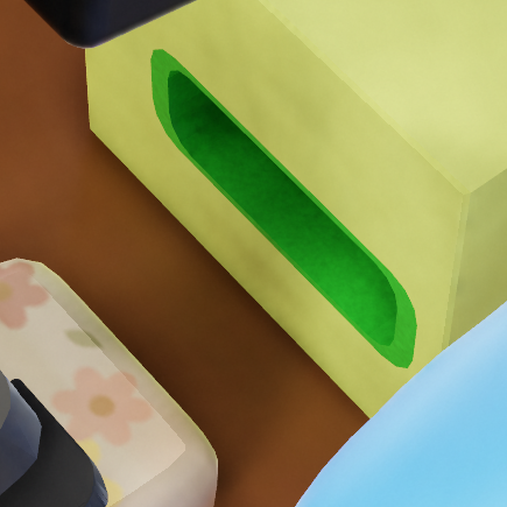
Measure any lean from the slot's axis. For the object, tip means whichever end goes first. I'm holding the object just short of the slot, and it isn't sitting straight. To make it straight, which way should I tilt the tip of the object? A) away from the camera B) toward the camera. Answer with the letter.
B

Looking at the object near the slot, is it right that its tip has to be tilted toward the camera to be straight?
Yes

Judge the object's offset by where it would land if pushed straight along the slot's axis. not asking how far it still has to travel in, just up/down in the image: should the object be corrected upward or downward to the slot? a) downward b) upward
b

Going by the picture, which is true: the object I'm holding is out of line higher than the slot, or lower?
lower

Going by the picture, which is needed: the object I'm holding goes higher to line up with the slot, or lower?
higher

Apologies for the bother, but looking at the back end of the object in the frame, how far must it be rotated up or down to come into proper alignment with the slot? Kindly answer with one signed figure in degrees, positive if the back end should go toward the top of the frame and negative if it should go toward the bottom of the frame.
-3°

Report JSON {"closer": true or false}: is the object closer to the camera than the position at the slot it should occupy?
{"closer": false}

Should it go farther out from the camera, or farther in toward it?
Farther in toward the camera, 12.8 mm.
